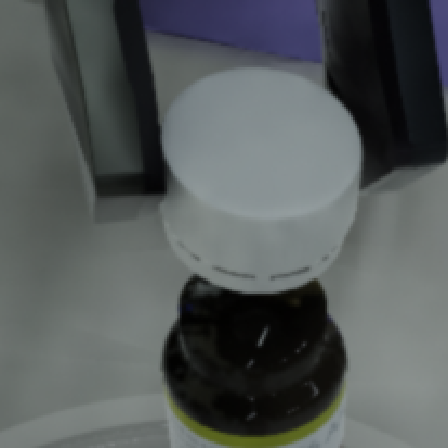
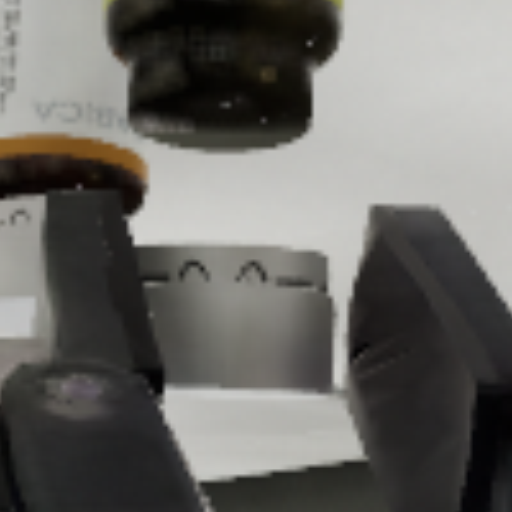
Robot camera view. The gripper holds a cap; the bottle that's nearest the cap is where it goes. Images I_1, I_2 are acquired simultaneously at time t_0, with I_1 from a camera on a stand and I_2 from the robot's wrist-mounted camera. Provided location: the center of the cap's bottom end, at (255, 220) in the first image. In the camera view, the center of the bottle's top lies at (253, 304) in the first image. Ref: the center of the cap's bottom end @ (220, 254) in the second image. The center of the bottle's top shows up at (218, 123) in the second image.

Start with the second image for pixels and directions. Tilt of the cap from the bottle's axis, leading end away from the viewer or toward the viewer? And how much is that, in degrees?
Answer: 9.5 degrees toward
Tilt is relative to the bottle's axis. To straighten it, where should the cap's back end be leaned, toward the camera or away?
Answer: It should be leaned toward the camera.
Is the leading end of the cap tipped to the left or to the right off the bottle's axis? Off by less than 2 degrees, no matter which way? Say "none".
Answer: none
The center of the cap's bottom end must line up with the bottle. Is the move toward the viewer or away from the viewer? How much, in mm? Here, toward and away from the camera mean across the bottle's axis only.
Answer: 0.1 mm away
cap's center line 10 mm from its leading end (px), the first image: (260, 161)
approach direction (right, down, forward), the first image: [-0.07, 0.63, 0.78]
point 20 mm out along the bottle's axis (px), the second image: (211, 318)
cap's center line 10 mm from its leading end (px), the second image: (218, 357)
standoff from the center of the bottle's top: 13.6 mm
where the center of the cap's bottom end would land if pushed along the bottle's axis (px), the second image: (224, 122)
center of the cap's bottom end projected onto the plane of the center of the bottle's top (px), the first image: (257, 302)
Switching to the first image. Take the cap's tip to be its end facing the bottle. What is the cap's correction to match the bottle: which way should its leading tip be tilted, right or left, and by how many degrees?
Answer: Right, 4.3 degrees
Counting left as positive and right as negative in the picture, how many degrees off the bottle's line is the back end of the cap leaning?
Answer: -4.3°
